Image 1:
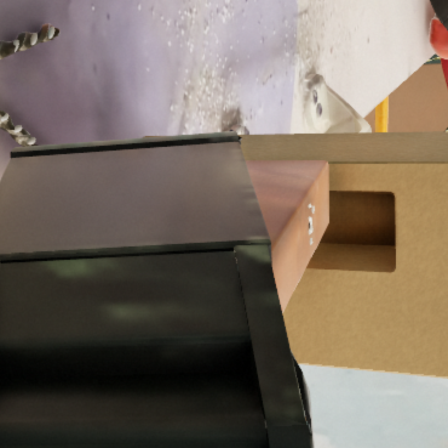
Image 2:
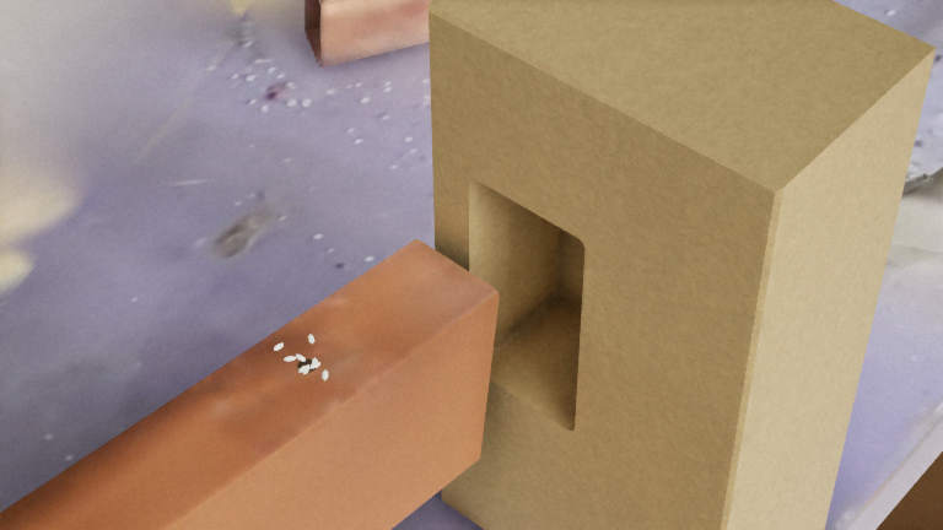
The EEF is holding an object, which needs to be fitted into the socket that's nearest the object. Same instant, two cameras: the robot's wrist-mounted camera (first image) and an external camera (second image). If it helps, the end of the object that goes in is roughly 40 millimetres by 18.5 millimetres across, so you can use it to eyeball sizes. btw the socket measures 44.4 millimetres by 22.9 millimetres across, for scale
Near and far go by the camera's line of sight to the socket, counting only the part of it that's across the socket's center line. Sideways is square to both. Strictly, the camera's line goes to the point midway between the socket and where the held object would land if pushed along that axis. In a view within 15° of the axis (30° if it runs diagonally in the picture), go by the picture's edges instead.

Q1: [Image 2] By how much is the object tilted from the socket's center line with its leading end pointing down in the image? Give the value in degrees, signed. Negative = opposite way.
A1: 4
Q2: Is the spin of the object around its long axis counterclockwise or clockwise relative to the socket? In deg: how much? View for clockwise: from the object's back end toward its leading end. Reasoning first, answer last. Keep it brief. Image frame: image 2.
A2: Across its leading end, its midline runs from (407, 325) to (489, 380)
Matched to the socket, that would run from (407, 326) to (489, 380)
So it's rolled about 1° clockwise
Answer: clockwise, 1°
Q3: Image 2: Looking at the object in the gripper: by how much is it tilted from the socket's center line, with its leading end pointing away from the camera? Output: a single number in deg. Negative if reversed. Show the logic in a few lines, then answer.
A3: If it were straight, the object would be seen about 60° from end-on
It's seen about 56° from end-on
Its back end leans 60 - 56 = 4° closer to the camera, so its leading end points farther from the camera
Answer: 4
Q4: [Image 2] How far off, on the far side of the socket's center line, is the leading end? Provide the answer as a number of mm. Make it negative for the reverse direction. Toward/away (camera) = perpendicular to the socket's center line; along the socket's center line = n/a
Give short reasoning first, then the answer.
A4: Image 2: leading end at (447, 352), socket at (523, 309)
Image 1: leading end at (255, 193), socket at (313, 230)
Let g be the gap along the axis, d the offset away from image 2's camera, and s the offset downward in image 2
s ≈ -2.7 mm
In image 2 it looks 14.4 mm out along the axis: 0.84 g + 0.54 d = 14.4
In image 1 it looks -18.7 mm across the axis (right is positive): -0.99 d + 0.17 s = -18.7
Solving: g = 5.3 mm, d = 18.4 mm
Answer: 18.4
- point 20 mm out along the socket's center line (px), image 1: (294, 252)
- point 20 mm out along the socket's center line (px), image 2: (440, 380)
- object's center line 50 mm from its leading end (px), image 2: (226, 514)
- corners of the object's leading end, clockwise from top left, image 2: (414, 236), (500, 291), (479, 462), (401, 407)
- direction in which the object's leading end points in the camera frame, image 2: [0.66, -0.46, 0.60]
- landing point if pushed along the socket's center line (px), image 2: (468, 335)
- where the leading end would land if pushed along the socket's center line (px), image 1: (261, 188)
